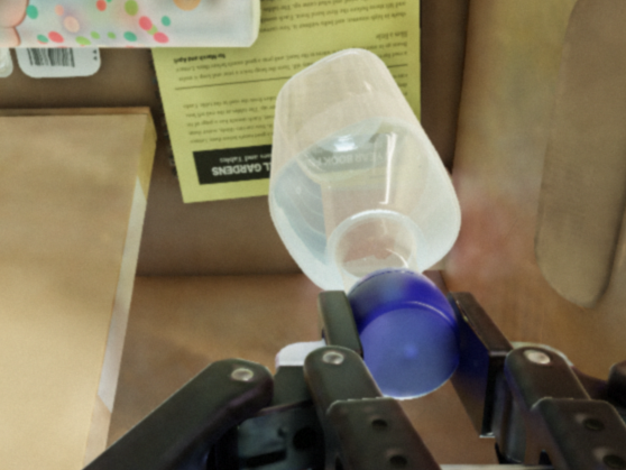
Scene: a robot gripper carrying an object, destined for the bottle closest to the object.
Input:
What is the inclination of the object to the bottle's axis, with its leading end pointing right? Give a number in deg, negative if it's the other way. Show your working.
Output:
Leading end at (391, 312)
20 mm back along its center line: (404, 350)
If it were straight, that would be at (402, 358)
The difference has a component of 3.5 px right
At about 4.04 px/mm, that's 3.5 / 4.04 = 0.9 mm
Its back end leans asin(0.9 / 20) = 3° that way, so its leading end points left
Answer: -3
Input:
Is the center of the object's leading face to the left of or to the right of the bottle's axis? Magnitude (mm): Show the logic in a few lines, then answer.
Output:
Leading end at (391, 312), bottle at (383, 286)
Gap along the axis ≈ 13.4 mm
Pushed straight on, it lands at (384, 286)
Its miss has a component of 1.7 px right
Scale that way ≈ 3.38 px/mm
Offset = 1.7 / 3.38 = 0.5 mm
Answer: 0.5 mm right
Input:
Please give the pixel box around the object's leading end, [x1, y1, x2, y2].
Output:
[340, 265, 442, 356]
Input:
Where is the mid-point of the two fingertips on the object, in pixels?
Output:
(392, 321)
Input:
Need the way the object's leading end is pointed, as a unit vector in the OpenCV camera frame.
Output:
[-0.01, -0.37, 0.93]
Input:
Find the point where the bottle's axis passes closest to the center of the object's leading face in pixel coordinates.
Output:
(389, 312)
